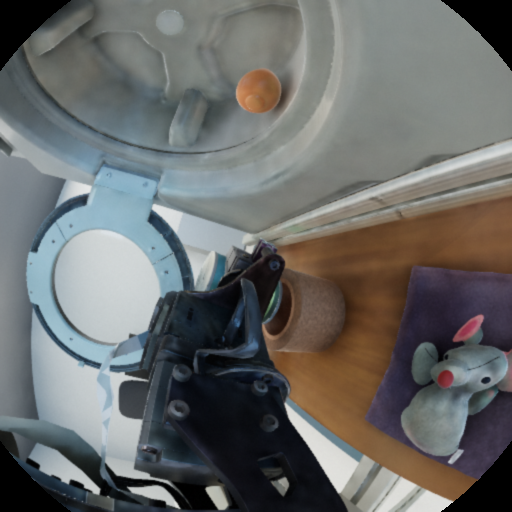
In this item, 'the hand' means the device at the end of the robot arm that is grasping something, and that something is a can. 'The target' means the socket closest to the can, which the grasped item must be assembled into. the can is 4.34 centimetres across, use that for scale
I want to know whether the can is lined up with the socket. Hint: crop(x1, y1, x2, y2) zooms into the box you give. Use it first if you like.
crop(170, 230, 340, 400)
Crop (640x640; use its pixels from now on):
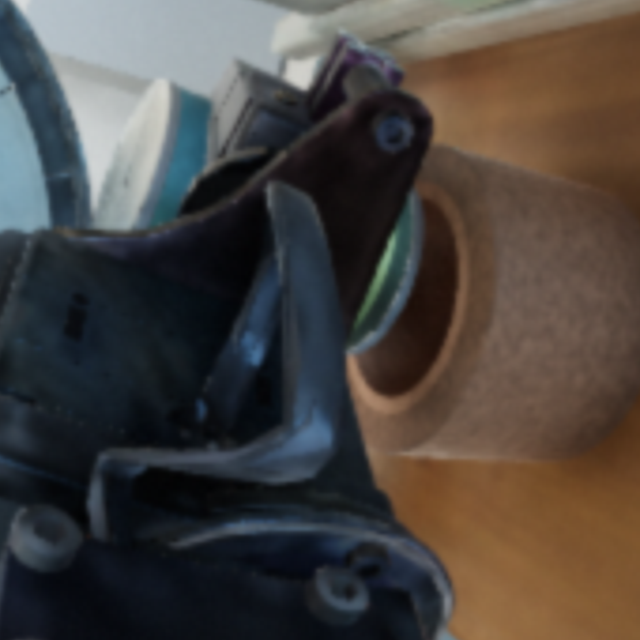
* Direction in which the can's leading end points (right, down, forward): [0.85, 0.36, 0.39]
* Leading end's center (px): x=365, y=262
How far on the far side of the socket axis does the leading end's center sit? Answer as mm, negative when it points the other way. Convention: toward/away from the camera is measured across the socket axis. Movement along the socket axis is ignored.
7.7
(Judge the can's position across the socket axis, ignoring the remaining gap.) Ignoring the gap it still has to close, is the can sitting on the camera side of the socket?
No
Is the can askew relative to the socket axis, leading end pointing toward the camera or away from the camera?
Away
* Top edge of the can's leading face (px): x=391, y=171
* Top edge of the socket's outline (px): x=419, y=197
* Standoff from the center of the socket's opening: 6.0 mm
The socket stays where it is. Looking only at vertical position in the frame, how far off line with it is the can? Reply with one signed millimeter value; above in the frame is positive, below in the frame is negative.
+6.0 mm
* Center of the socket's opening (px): x=399, y=296
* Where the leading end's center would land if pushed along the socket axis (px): x=388, y=267
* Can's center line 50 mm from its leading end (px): x=158, y=192
